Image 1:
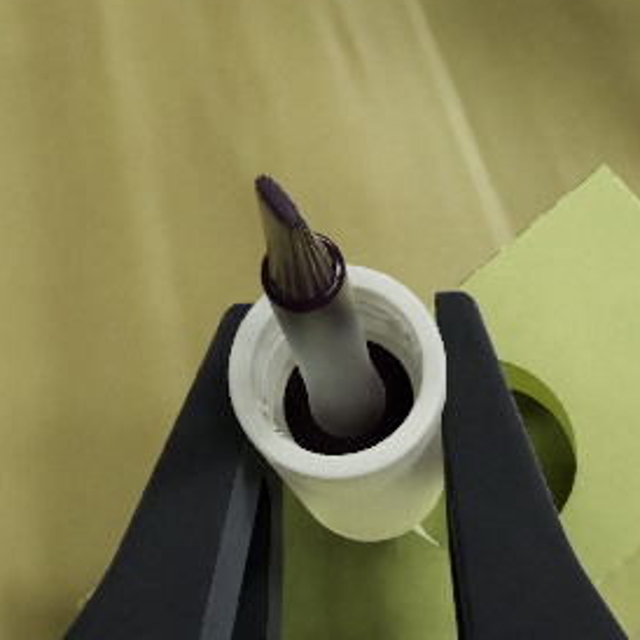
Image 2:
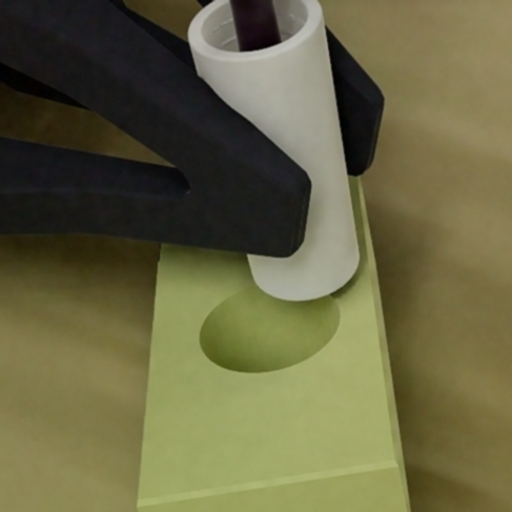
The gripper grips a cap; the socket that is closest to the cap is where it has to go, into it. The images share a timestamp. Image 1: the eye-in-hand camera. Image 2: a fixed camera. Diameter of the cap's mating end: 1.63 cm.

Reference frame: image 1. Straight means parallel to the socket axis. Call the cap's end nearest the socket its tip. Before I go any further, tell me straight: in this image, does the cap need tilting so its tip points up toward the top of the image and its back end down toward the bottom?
Yes
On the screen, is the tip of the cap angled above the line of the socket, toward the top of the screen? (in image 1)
No
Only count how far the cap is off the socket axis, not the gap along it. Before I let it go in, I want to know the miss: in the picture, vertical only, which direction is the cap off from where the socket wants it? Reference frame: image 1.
Down
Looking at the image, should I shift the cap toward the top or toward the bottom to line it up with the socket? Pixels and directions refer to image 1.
Shift it toward the top of the image.
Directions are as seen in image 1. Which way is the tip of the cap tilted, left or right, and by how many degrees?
Left, 4 degrees
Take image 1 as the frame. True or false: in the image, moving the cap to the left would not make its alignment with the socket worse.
False
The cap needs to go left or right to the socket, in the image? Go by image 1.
Right
